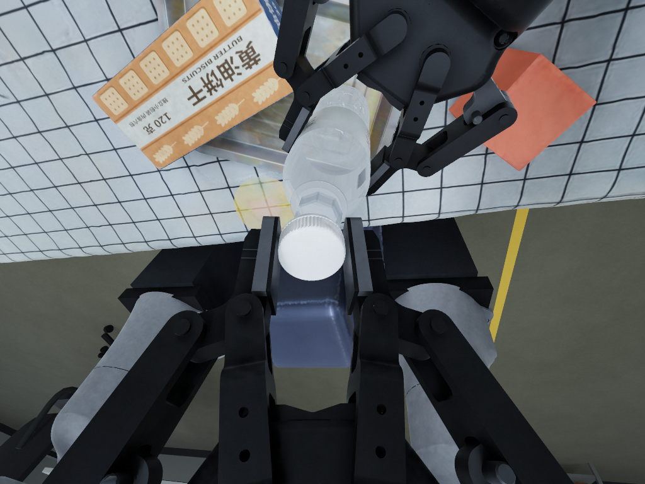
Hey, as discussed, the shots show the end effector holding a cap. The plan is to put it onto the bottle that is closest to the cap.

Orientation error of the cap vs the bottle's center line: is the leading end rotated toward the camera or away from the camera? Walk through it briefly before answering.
Leading end at [311, 240]
10 mm back along its center line: [311, 253]
If it were straight, that would be at [308, 254]
The difference has a component of 1.6 px toward the camera
At about 1.73 px/mm, that's 1.6 / 1.73 = 0.9 mm
Its rear end leans asin(0.9 / 10) = 5° that way, so its leading end points away from the camera
Answer: Away

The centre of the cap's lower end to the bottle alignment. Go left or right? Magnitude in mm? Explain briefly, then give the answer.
Leading end at [311, 240], bottle at [317, 220]
Gap along the axis ≈ 15.9 mm
Pushed straight on, it lands at [316, 221]
Its miss has a component of 0.3 px left
Scale that way ≈ 1.98 px/mm
Offset = 0.3 / 1.98 = 0.2 mm
Answer: 0.2 mm right

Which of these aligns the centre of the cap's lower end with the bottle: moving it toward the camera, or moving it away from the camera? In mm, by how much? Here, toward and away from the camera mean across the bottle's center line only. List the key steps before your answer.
Leading end at [311, 240], bottle at [317, 220]
Gap along the axis ≈ 15.9 mm
Pushed straight on, it lands at [316, 221]
Its miss has a component of 1.1 px away from the camera
Scale that way ≈ 1.63 px/mm
Offset = 1.1 / 1.63 = 0.7 mm
Answer: 0.7 mm toward

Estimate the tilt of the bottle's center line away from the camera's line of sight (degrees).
34

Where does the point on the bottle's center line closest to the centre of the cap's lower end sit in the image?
[312, 239]
